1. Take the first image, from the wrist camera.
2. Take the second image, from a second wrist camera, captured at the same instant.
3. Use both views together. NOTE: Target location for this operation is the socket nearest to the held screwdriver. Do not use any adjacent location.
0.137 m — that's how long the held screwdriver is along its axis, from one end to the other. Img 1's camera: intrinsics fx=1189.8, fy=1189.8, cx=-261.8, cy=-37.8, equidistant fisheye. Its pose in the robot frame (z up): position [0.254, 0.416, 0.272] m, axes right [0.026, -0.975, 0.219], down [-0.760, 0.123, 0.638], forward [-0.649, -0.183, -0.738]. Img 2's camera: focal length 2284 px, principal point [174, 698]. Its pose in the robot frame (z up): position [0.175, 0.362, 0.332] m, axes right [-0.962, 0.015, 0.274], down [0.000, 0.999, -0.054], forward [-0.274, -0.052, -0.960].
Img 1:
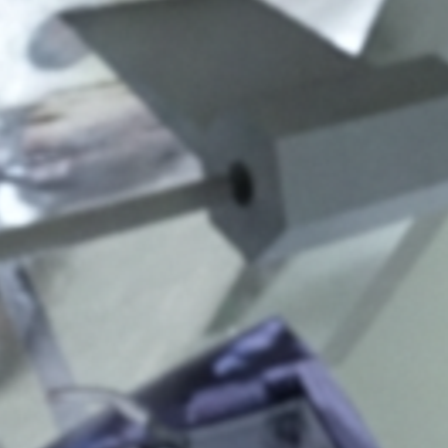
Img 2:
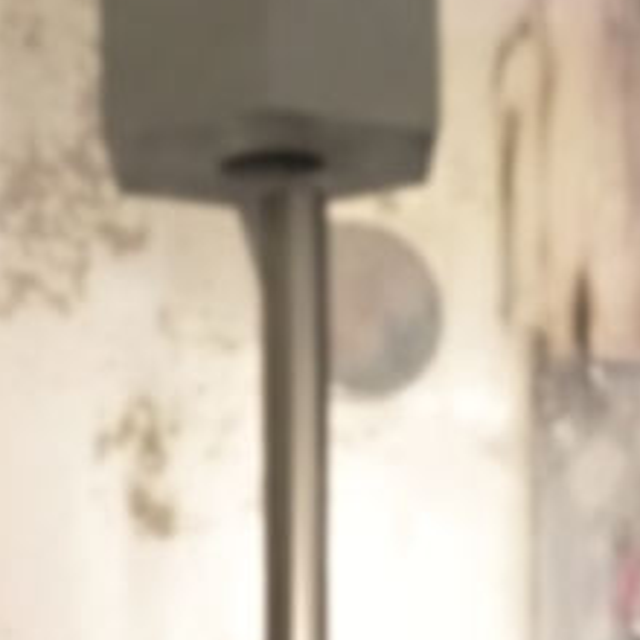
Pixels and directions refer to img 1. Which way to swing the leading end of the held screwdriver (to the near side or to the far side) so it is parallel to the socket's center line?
near side
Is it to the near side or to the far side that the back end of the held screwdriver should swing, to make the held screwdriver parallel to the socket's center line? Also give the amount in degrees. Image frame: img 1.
far side, 2°
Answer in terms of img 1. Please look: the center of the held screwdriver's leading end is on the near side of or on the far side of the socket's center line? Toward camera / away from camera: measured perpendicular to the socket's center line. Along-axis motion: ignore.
far side
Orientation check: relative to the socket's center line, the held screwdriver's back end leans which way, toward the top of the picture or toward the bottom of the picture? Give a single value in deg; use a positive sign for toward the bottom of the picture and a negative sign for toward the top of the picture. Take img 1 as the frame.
2
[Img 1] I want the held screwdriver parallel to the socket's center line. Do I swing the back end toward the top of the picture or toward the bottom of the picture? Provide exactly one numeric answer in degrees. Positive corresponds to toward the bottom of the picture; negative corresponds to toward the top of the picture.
-2
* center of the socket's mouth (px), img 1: [240, 184]
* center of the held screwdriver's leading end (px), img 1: [224, 188]
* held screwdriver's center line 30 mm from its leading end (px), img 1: [49, 236]
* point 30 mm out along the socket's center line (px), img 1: [60, 226]
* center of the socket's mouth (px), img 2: [271, 165]
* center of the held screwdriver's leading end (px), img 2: [294, 193]
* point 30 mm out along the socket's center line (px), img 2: [279, 615]
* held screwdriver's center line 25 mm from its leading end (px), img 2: [300, 561]
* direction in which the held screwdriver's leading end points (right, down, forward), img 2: [-0.01, -0.99, 0.10]
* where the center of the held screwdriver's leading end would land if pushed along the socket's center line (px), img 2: [293, 172]
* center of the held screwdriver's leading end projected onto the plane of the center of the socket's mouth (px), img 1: [232, 186]
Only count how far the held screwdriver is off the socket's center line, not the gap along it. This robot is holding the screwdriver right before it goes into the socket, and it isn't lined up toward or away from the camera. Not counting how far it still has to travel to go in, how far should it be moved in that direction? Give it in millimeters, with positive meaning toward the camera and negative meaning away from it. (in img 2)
+2 mm
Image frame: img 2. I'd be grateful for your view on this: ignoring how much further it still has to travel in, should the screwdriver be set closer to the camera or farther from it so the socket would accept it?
closer
